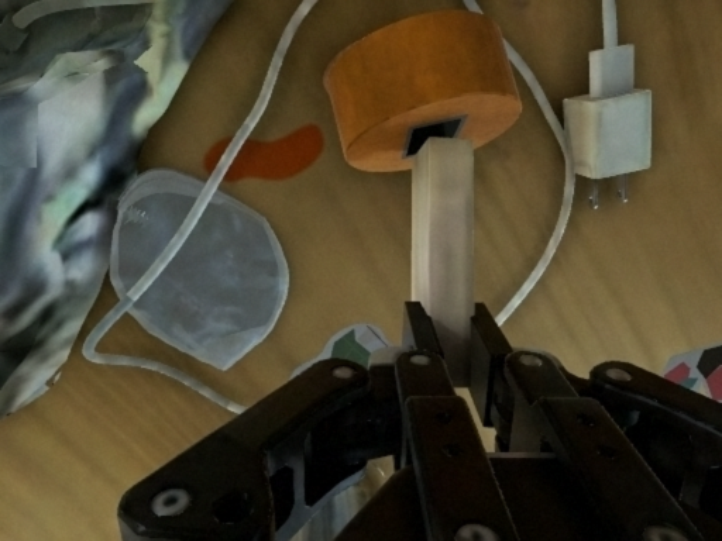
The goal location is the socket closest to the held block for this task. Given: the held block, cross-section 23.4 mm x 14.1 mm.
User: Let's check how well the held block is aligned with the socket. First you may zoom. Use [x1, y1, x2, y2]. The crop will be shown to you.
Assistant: [260, 40, 660, 440]
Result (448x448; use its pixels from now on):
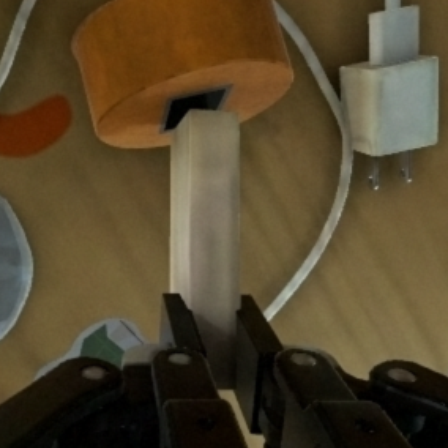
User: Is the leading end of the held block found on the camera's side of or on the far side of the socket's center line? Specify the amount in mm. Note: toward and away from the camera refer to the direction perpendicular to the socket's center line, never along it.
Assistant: 5 mm to the camera's side
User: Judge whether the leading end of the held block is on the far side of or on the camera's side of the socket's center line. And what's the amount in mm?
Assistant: 5 mm to the camera's side
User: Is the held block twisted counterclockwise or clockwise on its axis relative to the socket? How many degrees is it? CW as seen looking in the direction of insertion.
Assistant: 6.6° clockwise
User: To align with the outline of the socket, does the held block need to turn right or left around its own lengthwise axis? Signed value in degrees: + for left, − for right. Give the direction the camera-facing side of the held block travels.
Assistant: 6.6
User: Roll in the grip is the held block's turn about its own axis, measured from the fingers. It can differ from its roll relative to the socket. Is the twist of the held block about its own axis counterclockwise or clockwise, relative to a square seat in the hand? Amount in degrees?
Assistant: 5.8° clockwise
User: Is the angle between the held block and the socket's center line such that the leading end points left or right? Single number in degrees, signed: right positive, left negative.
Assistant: 14.1
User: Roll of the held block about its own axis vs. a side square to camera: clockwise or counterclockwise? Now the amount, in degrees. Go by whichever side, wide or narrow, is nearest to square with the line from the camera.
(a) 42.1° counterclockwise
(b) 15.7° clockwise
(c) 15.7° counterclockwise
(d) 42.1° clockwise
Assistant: b
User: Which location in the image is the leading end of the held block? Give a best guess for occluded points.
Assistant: (202, 122)
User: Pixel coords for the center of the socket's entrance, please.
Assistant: (193, 111)
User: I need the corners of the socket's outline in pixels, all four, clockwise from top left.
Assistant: (172, 100), (226, 88), (211, 120), (163, 130)
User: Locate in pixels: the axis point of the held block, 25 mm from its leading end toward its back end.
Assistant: (202, 208)
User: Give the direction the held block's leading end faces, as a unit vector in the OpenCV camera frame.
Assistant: [0.01, -1.00, 0.08]
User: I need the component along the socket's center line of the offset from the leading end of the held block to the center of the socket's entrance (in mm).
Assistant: 6
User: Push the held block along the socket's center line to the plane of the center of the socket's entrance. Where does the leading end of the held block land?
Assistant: (197, 104)
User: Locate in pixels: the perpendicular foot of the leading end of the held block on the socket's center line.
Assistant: (197, 129)
